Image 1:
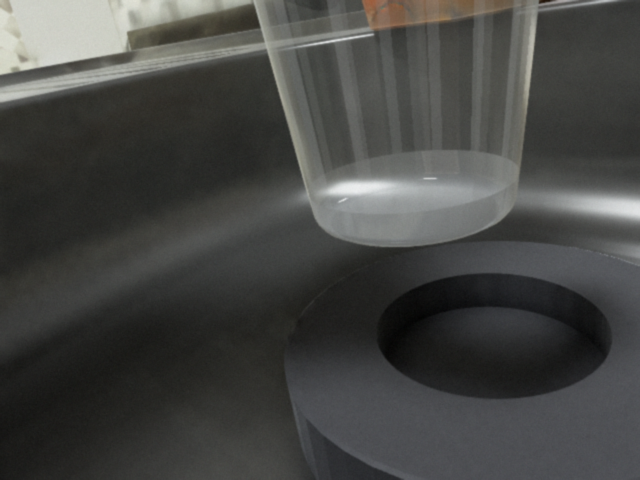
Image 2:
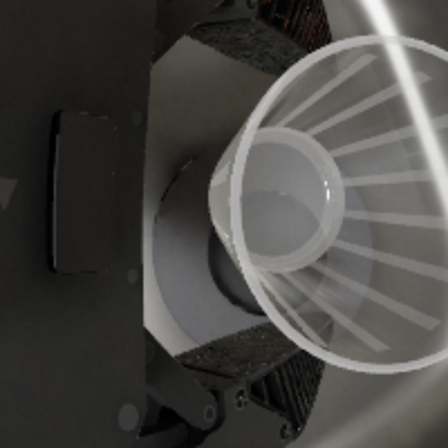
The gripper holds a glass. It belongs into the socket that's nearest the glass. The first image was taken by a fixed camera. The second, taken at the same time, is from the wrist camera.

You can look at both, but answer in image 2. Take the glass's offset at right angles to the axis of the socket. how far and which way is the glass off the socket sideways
5.4 mm left
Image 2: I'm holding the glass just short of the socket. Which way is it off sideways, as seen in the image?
Left.
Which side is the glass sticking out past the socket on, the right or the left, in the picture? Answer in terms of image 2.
left
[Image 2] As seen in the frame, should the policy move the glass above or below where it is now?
Below
